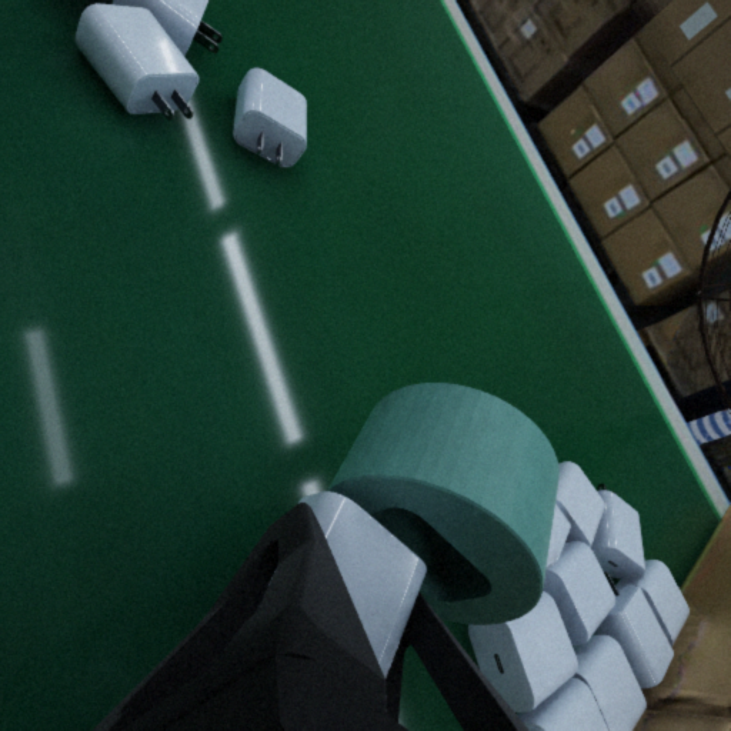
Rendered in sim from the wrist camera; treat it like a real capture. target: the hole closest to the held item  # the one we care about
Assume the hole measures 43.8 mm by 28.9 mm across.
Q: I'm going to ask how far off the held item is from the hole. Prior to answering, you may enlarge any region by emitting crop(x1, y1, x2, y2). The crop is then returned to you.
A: crop(120, 320, 530, 730)
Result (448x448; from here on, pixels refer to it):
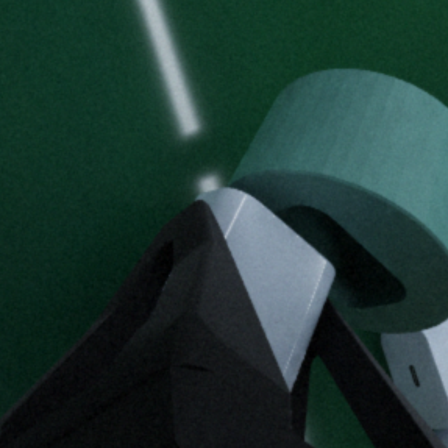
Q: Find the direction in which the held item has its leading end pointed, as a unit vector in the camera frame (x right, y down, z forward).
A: [0.42, -0.67, 0.61]
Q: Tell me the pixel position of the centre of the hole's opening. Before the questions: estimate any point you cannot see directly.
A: [330, 259]
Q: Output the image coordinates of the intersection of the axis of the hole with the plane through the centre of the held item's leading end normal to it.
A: [326, 272]
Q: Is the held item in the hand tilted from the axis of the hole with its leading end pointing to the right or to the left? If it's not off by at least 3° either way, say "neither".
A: neither
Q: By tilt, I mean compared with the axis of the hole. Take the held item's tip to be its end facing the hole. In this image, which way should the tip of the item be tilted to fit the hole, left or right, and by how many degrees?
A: Left, 2 degrees
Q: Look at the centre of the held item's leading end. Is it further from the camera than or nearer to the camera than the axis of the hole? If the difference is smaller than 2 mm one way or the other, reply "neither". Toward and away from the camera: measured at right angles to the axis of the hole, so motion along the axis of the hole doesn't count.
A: Nearer
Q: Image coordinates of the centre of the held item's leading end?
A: [266, 233]
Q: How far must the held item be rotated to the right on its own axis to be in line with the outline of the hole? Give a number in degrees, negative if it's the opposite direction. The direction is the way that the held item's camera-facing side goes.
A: -3
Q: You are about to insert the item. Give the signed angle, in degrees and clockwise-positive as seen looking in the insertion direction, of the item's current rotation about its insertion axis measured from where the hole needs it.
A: +3°
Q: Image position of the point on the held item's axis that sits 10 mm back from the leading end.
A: [250, 266]
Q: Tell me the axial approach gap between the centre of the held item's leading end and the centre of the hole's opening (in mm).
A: 4.0
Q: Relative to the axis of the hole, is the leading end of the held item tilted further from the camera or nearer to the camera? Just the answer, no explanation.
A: Nearer
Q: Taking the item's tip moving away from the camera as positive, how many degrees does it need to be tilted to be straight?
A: 8°
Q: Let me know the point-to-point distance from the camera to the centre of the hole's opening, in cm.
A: 17.5 cm
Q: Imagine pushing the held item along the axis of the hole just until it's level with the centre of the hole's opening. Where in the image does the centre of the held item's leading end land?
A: [271, 222]
